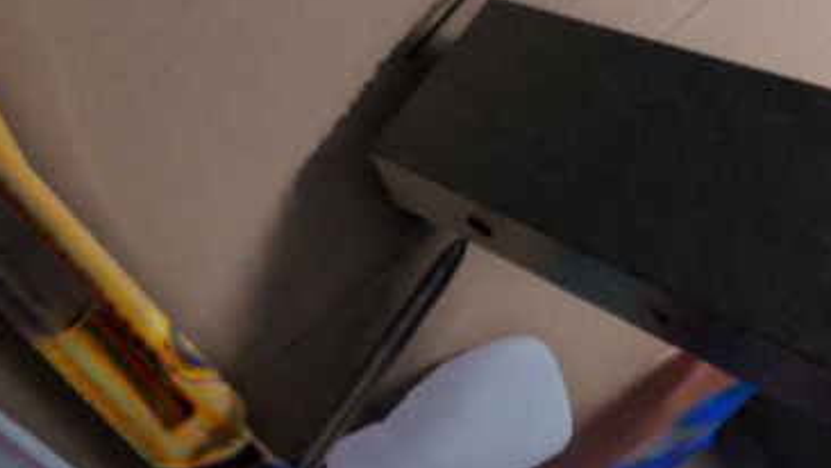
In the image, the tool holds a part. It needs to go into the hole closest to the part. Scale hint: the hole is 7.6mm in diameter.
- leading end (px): (467, 235)
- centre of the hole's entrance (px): (479, 226)
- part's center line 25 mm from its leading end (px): (409, 318)
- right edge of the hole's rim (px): (493, 236)
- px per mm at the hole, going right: 4.3
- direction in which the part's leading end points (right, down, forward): [0.58, -0.79, 0.19]
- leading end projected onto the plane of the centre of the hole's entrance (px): (473, 227)
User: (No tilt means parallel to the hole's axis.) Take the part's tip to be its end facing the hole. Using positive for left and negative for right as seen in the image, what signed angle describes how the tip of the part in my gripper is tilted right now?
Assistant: 3°
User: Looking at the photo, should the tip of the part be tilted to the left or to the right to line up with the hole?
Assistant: To the right.
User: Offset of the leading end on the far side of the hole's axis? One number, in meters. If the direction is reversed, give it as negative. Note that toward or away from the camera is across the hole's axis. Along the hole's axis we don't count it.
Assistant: 0.003
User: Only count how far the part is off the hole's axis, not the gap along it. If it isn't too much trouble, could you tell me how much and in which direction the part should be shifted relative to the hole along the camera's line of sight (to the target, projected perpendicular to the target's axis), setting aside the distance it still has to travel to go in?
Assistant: 3 mm toward the camera
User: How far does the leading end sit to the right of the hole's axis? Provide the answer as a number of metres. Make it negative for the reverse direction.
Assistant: -0.001
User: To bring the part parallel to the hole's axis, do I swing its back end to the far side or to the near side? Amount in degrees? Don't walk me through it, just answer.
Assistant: 7° to the far side
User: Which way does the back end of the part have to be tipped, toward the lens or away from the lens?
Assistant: Away from the lens
